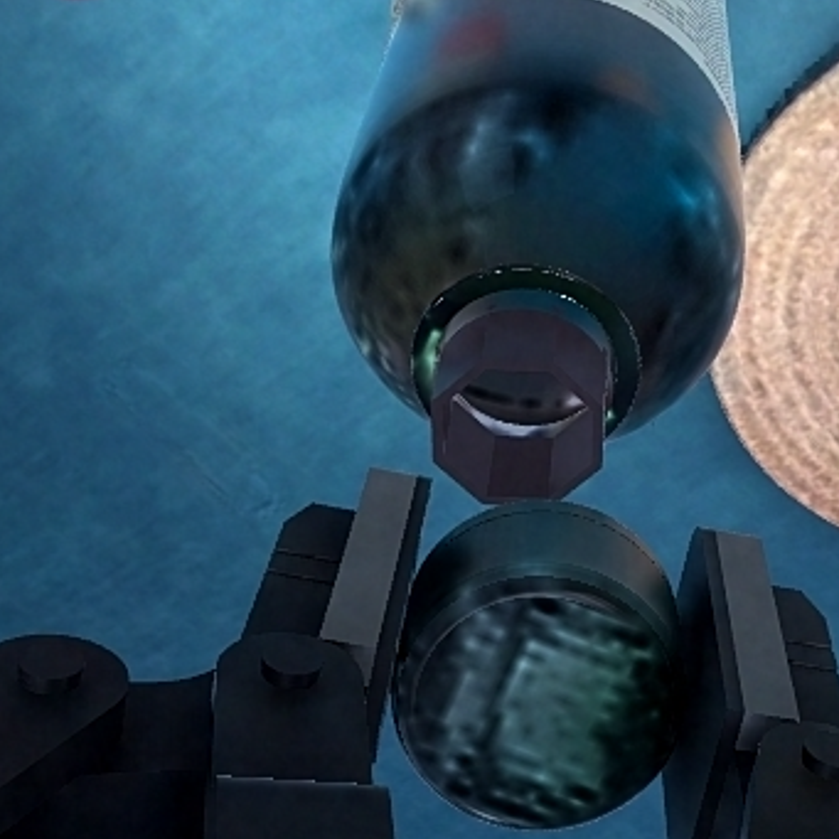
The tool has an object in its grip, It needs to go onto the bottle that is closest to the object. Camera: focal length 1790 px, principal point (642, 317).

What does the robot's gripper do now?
Tilt the object's tail end 13 degrees to the far side, pivoting on its leading end. Move the object 5.1 mm left and 5.9 mm to the far side. Then push it straight on.
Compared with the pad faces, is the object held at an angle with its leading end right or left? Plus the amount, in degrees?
right, 1 degree
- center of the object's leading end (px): (541, 624)
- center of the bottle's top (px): (518, 435)
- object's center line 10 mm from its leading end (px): (539, 668)
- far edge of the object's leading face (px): (528, 745)
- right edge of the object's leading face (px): (676, 636)
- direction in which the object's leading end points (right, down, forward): [-0.04, -0.28, 0.96]
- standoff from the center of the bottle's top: 45.2 mm
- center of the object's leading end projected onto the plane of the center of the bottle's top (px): (561, 401)
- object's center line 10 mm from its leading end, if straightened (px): (535, 686)
